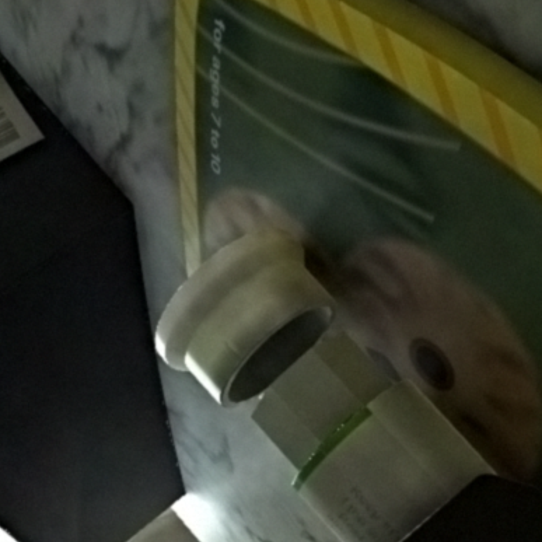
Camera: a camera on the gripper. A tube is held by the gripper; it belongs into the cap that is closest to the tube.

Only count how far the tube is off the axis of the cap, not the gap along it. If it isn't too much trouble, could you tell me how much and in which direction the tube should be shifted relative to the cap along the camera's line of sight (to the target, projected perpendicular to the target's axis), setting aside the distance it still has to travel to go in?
1.7 mm away from the camera
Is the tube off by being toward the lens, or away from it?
Toward the lens, 1.7 mm.
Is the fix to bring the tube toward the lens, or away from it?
Away from the lens, 1.7 mm.
